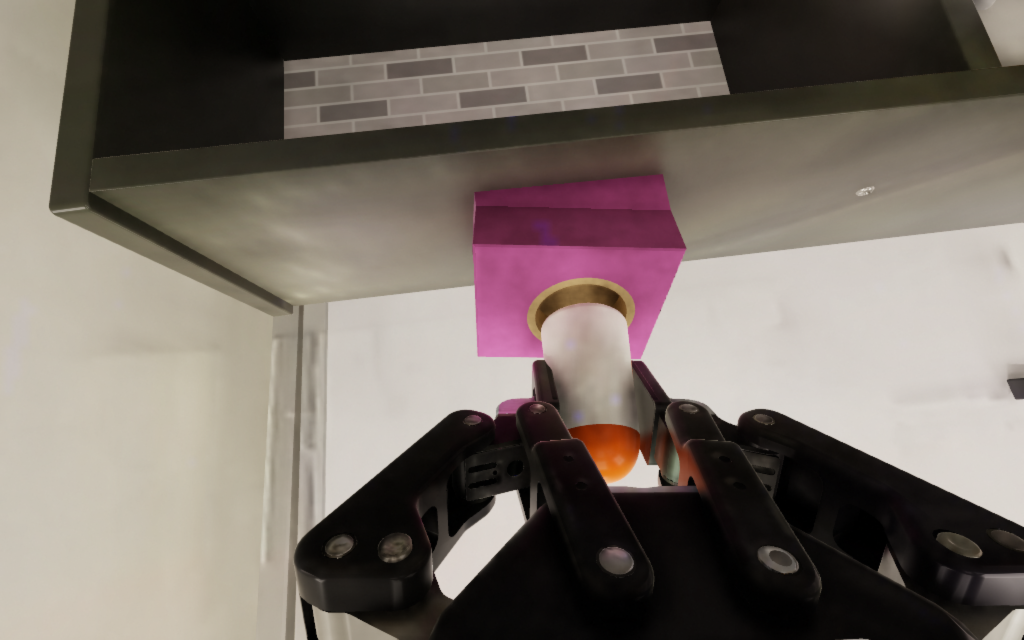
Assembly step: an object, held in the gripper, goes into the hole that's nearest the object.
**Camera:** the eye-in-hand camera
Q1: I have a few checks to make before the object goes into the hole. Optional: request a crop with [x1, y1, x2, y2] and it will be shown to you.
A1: [410, 130, 730, 450]
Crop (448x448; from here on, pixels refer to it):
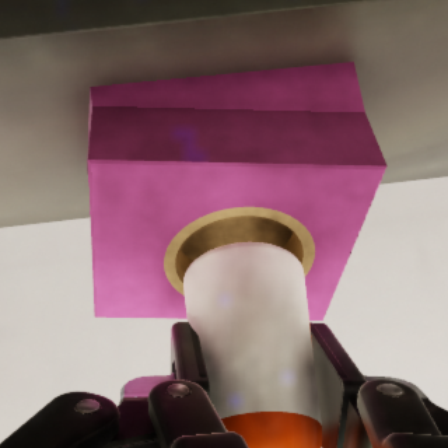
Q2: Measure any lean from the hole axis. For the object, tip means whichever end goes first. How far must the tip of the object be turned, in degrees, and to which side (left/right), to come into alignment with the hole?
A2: 2 degrees, left
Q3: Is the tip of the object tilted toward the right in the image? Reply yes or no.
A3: yes
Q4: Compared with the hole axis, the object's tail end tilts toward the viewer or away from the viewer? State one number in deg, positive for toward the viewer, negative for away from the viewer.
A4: -8
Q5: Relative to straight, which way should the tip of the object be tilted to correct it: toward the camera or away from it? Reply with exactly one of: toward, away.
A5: away
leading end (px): [242, 272]
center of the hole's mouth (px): [238, 261]
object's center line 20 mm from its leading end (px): [249, 335]
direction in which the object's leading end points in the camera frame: [-0.01, -0.83, 0.55]
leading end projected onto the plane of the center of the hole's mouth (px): [240, 262]
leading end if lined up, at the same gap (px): [240, 271]
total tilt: 8°
